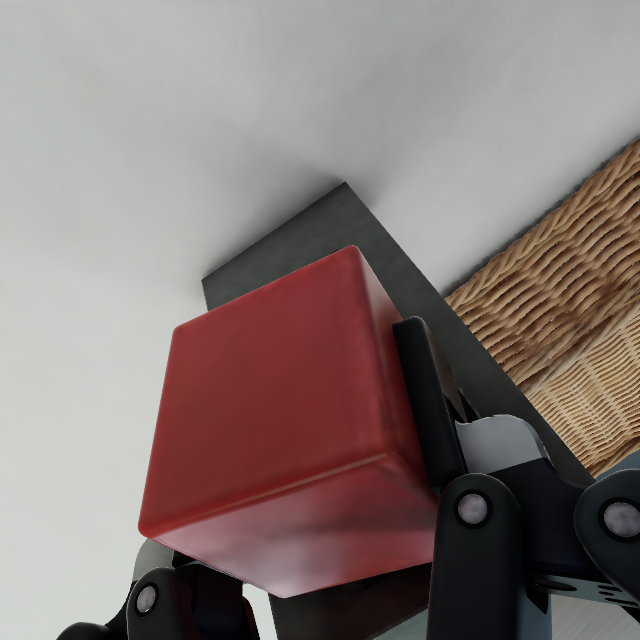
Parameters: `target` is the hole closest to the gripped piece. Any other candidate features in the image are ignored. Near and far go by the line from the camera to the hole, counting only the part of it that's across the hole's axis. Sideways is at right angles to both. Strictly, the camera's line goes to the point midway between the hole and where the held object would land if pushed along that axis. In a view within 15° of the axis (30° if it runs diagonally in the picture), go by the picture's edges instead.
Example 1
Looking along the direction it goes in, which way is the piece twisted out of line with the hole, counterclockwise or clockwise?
It's twisted 15° clockwise out of line.

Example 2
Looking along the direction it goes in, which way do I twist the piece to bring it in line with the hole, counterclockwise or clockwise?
Twist it 15° counterclockwise.

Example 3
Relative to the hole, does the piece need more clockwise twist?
No.

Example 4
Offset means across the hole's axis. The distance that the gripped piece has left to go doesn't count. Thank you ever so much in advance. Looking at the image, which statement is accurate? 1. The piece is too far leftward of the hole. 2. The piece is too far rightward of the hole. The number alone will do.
1

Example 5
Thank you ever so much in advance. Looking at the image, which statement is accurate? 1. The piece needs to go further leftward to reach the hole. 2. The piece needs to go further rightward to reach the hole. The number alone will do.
2
